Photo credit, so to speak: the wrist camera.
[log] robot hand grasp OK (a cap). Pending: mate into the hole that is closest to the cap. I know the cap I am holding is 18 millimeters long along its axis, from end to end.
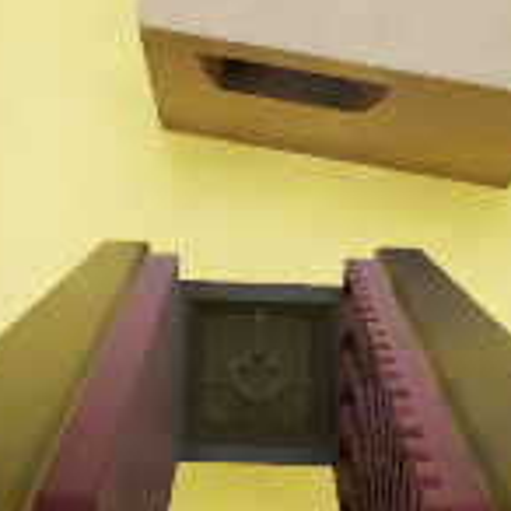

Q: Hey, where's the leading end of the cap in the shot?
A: [260, 290]
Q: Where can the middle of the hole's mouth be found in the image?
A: [291, 86]
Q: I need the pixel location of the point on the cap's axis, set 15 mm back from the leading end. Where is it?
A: [255, 436]
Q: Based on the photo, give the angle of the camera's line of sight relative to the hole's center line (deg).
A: 74 deg
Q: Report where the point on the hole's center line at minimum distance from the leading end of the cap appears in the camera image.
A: [257, 290]
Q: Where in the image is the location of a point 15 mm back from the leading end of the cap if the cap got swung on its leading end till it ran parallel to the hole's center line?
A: [235, 435]
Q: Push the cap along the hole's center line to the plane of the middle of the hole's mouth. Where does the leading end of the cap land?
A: [295, 85]
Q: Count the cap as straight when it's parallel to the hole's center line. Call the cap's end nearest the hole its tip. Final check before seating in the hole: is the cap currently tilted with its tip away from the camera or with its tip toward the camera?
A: It is tilted with its tip 5° away from the camera.
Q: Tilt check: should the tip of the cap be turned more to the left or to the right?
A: right
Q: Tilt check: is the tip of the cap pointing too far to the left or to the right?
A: left
